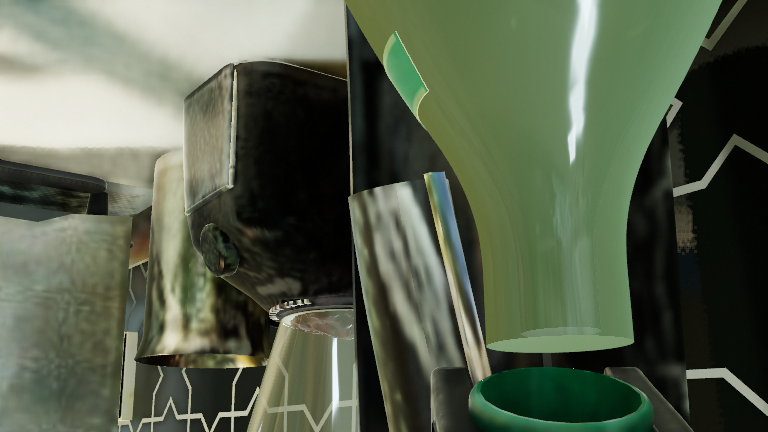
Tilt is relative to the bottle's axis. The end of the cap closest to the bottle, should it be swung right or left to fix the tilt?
It should be swung left.

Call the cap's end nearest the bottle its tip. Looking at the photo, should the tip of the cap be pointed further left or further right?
It should be pointed further left.

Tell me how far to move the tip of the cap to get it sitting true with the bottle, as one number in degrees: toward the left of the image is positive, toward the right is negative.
5°

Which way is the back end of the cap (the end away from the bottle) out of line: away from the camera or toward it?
Away from the camera

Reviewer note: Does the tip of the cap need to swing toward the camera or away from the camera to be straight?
The tip needs to swing 23° away from the camera.

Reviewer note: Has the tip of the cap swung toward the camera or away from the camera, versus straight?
The tip has swung 23° toward the camera.
